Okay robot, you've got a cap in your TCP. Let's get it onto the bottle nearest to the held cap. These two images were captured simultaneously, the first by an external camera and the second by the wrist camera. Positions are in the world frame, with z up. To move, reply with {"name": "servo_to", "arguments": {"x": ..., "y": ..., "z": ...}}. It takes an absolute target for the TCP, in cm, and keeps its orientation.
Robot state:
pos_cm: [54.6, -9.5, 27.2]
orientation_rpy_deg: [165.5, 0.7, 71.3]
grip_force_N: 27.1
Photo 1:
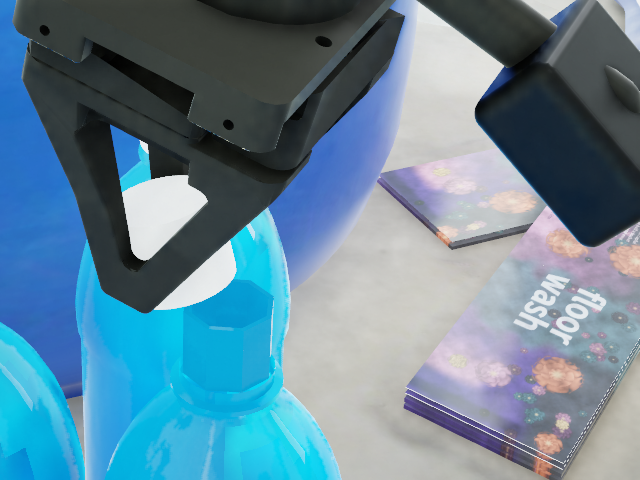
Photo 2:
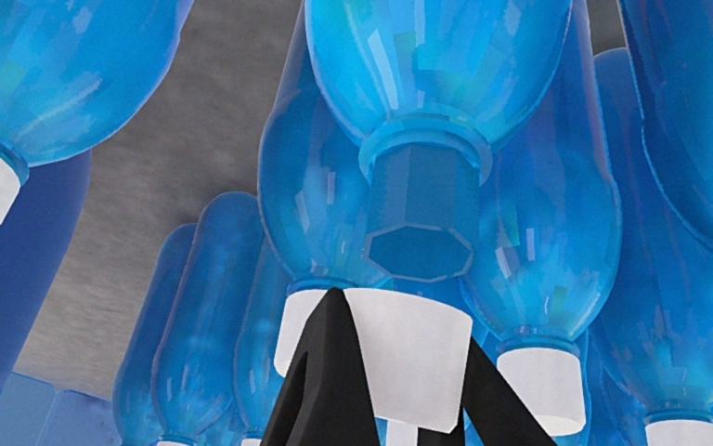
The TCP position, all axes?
[54.6, -9.5, 27.2]
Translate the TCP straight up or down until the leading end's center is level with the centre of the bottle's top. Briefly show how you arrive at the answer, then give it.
Now at [54.6, -9.5, 27.2]
Move by [0.0, 0.0, -0.7]
x: 54.6 + 0.0 = 54.6
y: -9.5 + 0.0 = -9.5
z: 27.2 - 0.7 = 26.5
=> {"name": "servo_to", "arguments": {"x": 54.6, "y": -9.5, "z": 26.5}}
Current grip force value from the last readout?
27.1 N
